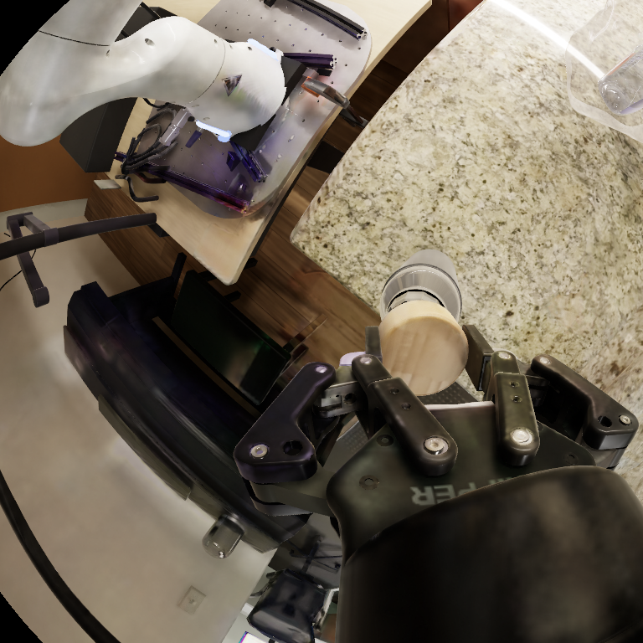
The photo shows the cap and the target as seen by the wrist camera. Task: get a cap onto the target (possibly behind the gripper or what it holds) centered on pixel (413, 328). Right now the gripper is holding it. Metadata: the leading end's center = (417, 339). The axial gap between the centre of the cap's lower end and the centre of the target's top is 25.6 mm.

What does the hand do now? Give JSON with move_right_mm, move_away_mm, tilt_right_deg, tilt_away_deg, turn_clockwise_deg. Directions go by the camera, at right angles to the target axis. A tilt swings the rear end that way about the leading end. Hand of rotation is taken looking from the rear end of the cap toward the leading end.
{"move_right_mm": -4.6, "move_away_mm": 3.5, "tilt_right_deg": -15, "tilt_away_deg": 0, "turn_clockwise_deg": 0}
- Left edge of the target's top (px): (382, 319)
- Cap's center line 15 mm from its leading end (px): (422, 351)
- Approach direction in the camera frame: [0.27, -0.35, 0.90]
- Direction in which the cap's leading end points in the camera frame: [0.02, -0.41, 0.91]
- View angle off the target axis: 20 degrees
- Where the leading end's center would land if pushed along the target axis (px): (421, 325)
